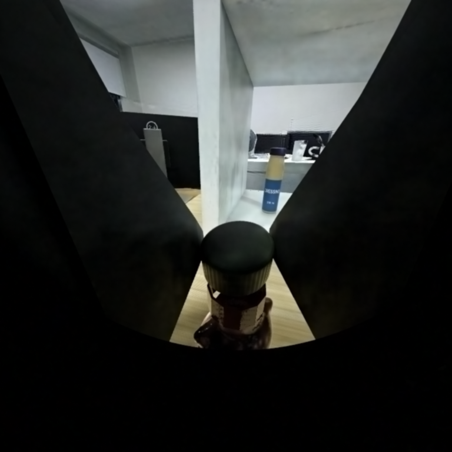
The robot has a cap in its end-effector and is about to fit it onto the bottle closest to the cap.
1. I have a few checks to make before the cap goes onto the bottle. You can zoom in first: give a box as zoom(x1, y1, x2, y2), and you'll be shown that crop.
zoom(170, 180, 300, 310)
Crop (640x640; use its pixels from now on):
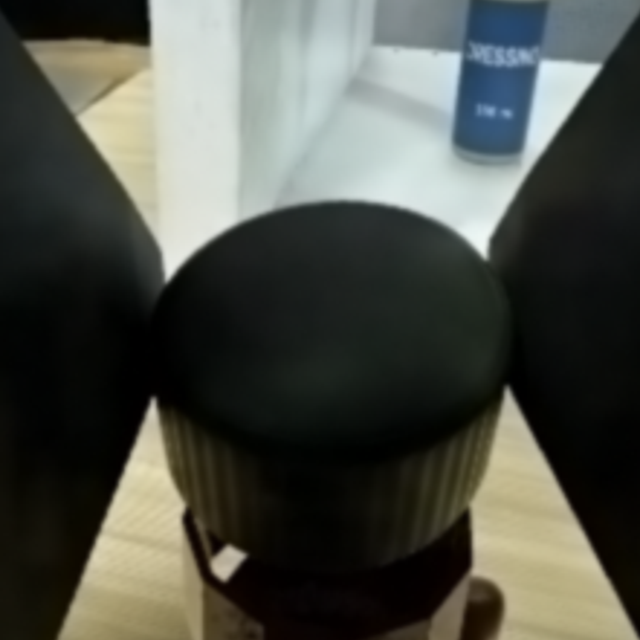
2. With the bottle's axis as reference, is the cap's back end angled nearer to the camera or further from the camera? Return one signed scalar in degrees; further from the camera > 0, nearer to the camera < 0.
-16
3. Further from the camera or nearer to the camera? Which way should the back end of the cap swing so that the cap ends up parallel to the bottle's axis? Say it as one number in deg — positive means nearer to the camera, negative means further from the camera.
-16
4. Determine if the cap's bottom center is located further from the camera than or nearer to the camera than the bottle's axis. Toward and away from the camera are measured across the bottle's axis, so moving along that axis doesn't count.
Further
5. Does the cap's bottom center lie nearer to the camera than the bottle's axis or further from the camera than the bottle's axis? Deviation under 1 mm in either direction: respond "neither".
Further
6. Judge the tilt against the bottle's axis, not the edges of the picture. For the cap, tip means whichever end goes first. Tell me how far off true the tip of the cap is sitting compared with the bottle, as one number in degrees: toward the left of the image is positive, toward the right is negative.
-3°
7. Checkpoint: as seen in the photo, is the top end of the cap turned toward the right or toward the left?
left
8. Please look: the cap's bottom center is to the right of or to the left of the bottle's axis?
Left
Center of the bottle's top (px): (327, 512)
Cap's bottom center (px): (327, 416)
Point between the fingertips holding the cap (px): (315, 284)
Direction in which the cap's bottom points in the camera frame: [0.05, 0.74, 0.67]
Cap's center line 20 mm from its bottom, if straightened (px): (337, 269)
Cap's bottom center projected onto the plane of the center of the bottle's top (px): (323, 476)
